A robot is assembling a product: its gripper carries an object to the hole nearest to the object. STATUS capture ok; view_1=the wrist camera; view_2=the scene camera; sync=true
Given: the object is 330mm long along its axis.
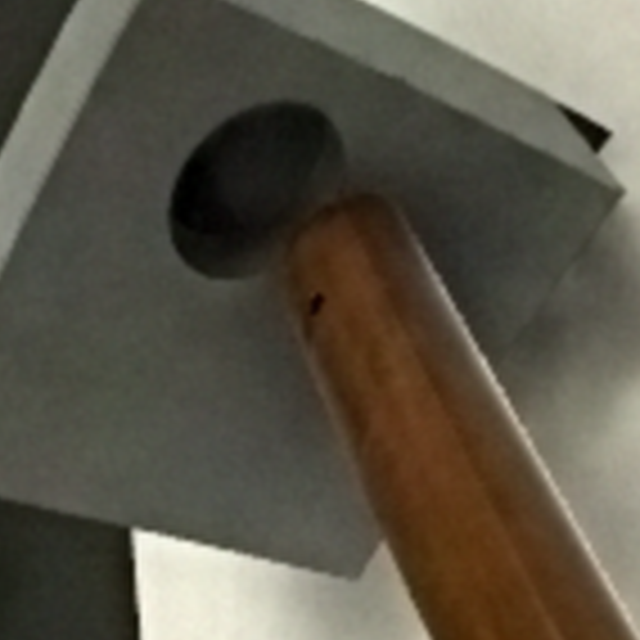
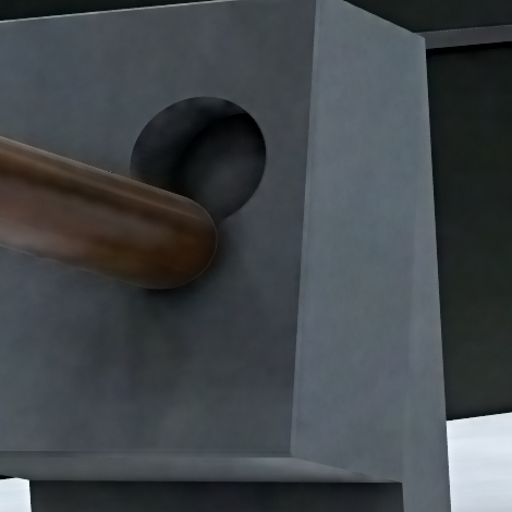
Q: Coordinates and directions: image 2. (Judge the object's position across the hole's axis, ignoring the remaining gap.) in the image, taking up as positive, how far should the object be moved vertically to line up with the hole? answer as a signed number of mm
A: +11 mm
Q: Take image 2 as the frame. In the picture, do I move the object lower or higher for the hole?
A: Move it higher in the picture.
